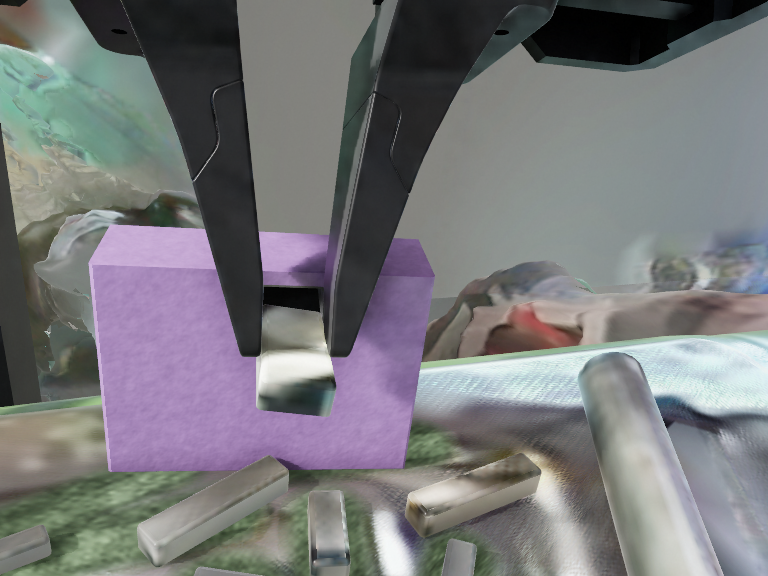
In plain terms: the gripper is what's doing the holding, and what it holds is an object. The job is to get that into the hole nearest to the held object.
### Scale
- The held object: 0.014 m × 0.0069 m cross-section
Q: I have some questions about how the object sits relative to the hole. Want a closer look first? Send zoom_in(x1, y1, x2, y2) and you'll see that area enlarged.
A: zoom_in(160, 220, 410, 470)
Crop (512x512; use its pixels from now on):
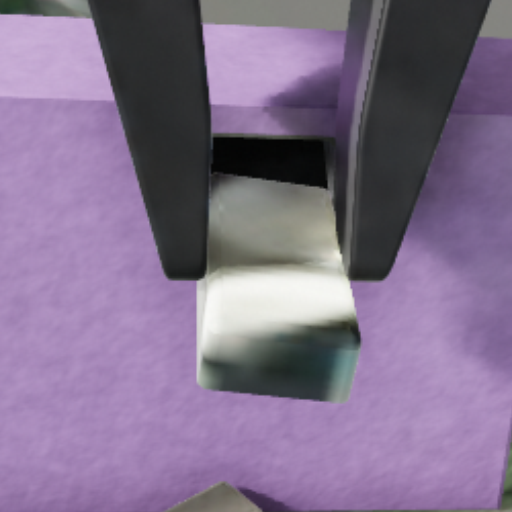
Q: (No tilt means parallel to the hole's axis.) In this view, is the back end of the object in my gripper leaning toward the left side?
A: No
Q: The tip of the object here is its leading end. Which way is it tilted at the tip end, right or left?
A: left
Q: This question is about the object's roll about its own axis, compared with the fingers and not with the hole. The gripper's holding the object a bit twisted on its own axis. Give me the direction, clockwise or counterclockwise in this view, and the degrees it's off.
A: Clockwise, 7°
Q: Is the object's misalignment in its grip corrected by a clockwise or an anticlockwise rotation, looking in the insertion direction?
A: Anticlockwise
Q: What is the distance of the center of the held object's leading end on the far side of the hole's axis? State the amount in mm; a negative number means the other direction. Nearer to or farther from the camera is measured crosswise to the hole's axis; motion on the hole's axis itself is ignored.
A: -1.5
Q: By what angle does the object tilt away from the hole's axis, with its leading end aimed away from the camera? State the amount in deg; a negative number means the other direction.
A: 5
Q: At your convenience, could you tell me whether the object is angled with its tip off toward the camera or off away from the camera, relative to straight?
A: Away
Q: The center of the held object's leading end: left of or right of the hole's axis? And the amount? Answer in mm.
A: Right, 0.3 mm
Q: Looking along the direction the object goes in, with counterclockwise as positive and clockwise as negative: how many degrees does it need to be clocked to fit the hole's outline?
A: 8°
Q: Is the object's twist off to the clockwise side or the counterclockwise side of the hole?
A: clockwise
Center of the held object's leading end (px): (264, 204)
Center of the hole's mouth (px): (260, 176)
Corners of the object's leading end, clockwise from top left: (207, 167), (332, 185), (320, 240), (196, 224)
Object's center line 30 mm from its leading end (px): (280, 345)
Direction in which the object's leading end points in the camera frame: [-0.17, -0.39, 0.91]
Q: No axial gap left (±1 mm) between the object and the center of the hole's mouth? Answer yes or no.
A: No
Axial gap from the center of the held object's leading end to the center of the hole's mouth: 9.2 mm
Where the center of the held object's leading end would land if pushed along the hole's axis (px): (263, 165)
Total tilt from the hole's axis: 5°
